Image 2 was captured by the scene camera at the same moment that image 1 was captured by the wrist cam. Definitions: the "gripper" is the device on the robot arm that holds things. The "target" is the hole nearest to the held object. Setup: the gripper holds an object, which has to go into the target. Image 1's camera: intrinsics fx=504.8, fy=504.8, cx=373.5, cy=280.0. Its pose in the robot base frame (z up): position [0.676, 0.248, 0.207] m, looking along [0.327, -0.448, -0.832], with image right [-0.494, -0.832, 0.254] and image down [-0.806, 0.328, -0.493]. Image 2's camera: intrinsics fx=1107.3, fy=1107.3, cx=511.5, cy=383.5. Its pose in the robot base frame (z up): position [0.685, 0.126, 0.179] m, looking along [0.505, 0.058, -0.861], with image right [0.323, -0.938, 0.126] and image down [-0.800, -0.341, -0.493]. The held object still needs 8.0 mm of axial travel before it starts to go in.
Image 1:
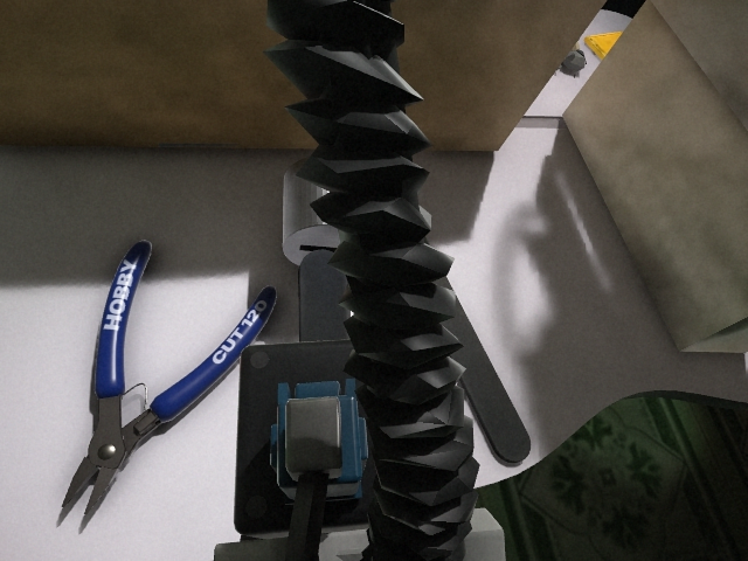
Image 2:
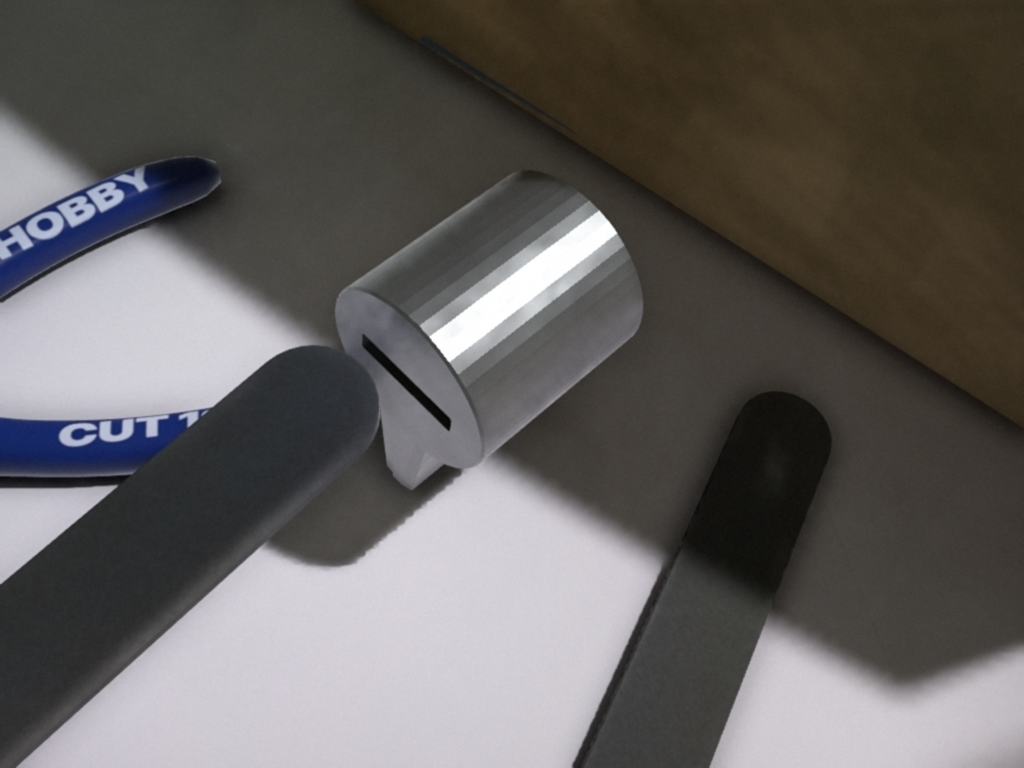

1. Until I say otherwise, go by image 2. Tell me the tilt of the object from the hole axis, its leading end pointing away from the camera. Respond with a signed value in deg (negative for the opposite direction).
-7

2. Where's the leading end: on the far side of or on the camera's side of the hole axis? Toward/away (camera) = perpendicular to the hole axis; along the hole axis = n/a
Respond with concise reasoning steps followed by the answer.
Image 2: leading end at [361, 366], hole at [405, 382]
Image 1: leading end at [322, 250], hole at [324, 249]
Let g be the gap along the axis, d the offset away from image 2's camera, and s the offset downward in image 2
s ≈ -6.6 mm
In image 2 it looks 4.2 mm out along the axis: 0.93 g + 0.36 d + 0.01 s = 4.2
In image 1 it looks -0.6 mm across the axis (right is positive): -0.55 d + 0.83 s = -0.6
Solving: g = 8.0 mm, d = -8.9 mm
=> camera's side

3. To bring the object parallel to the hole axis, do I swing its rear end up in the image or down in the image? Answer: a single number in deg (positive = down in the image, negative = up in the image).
-4
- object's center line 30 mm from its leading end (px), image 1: [324, 314]
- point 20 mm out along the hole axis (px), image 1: [325, 286]
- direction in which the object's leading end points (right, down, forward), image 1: [-0.06, -0.93, 0.37]
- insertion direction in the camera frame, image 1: [-0.08, -0.87, 0.49]
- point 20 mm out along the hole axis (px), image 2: [317, 449]
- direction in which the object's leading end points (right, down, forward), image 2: [0.70, -0.65, 0.31]
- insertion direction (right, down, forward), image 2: [0.70, -0.57, 0.43]
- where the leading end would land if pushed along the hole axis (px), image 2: [398, 340]
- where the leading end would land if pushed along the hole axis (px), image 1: [322, 236]
